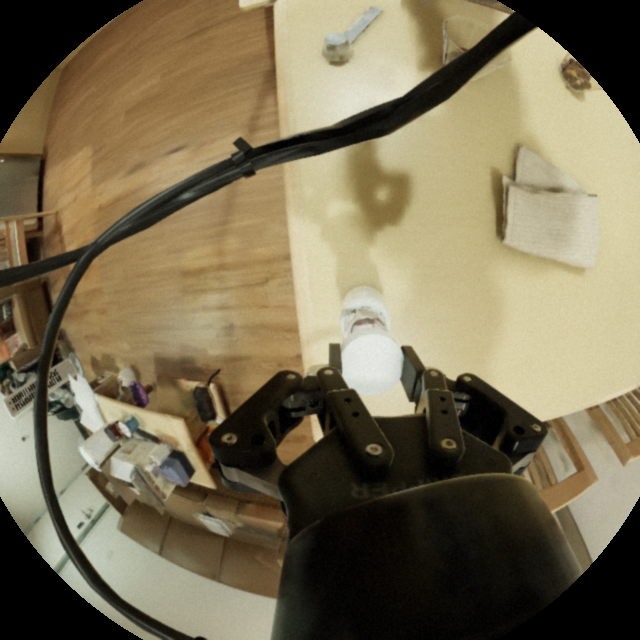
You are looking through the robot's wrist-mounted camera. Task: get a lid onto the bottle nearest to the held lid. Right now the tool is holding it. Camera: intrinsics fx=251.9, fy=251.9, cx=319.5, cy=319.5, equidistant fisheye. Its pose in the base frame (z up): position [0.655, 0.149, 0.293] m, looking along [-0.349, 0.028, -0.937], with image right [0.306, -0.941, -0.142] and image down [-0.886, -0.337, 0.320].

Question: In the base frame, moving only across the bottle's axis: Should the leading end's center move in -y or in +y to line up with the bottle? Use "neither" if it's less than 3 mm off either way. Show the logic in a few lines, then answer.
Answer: Move right ≈ -0.1 mm, along [0.44, -0.90, 0.00]
Move away from the camera ≈ -0.2 mm, along [-0.90, -0.44, 0.00]
y: -0.1 × -0.9 + -0.2 × -0.44 = 0.2 mm
So: neither
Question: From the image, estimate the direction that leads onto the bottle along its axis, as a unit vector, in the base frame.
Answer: [0.00, 0.00, -1.00]
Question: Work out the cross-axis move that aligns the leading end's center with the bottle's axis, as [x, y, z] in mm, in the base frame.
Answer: [0.1, 0.1, 0.0]
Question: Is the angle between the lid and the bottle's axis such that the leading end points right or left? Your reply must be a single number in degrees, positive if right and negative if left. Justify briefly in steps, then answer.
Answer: Leading end at (368, 357)
10 mm back along its center line: (370, 362)
If it were straight, that would be at (369, 364)
The difference has a component of 1.4 px right
At about 1.49 px/mm, that's 1.4 / 1.49 = 0.9 mm
Its tail end leans asin(0.9 / 10) = 5° that way, so its leading end points left
So: -5
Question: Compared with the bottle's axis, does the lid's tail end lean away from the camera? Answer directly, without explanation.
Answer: No
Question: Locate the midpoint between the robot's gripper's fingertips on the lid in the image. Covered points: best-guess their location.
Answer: (369, 356)
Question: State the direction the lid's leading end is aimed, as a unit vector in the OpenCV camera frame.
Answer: [0.06, -0.22, 0.97]
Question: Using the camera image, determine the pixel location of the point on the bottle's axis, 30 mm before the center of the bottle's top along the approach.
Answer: (368, 352)
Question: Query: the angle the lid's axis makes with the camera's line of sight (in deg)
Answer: 22
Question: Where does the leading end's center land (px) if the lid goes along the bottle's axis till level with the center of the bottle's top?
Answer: (367, 337)
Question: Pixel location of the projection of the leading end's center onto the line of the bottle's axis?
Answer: (368, 357)
